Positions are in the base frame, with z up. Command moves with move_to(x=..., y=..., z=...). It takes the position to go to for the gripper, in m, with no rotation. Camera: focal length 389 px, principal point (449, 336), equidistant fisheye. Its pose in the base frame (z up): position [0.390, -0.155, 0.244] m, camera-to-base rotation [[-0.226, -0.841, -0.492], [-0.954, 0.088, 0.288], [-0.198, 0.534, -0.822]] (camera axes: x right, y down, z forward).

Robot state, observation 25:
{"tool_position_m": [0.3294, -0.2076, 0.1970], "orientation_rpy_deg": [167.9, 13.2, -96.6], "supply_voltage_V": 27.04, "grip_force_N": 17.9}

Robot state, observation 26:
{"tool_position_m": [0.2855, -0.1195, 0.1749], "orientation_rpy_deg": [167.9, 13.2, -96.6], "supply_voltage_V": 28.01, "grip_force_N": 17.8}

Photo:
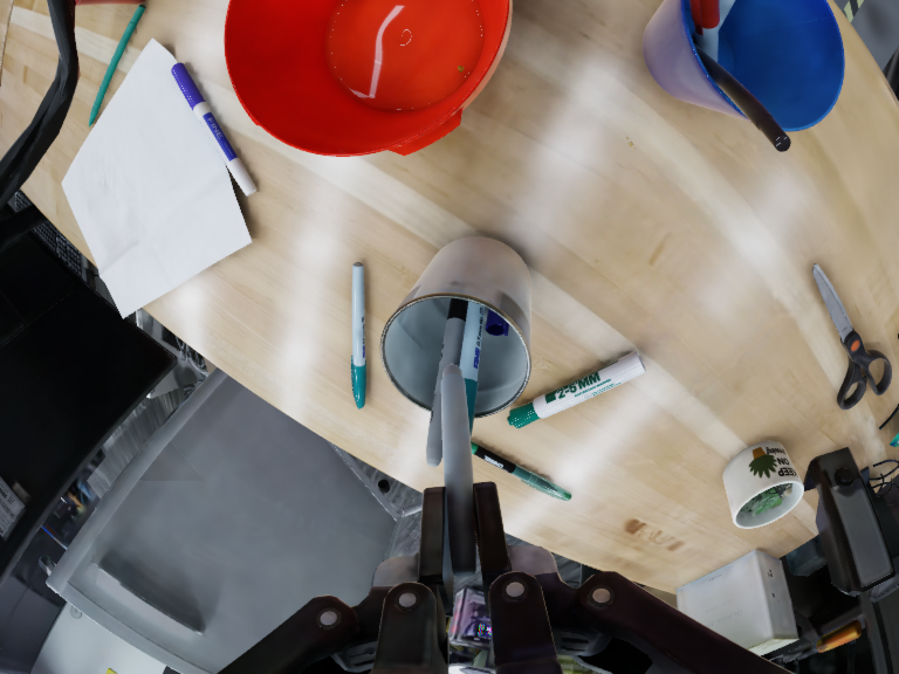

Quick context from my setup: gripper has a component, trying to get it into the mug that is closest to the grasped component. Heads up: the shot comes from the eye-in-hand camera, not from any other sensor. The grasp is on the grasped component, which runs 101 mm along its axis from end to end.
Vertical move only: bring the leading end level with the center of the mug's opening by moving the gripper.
move_to(x=0.2855, y=-0.1195, z=0.1692)

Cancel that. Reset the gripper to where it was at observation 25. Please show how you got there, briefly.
Now at [0.2855, -0.1195, 0.1749]
Move by [0.0439, -0.0881, 0.0221]
x: 0.2855 + 0.0439 = 0.3294
y: -0.1195 - 0.0881 = -0.2076
z: 0.1749 + 0.0221 = 0.1970
=> move_to(x=0.3294, y=-0.2076, z=0.1970)

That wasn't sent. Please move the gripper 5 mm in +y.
move_to(x=0.2855, y=-0.1145, z=0.1749)
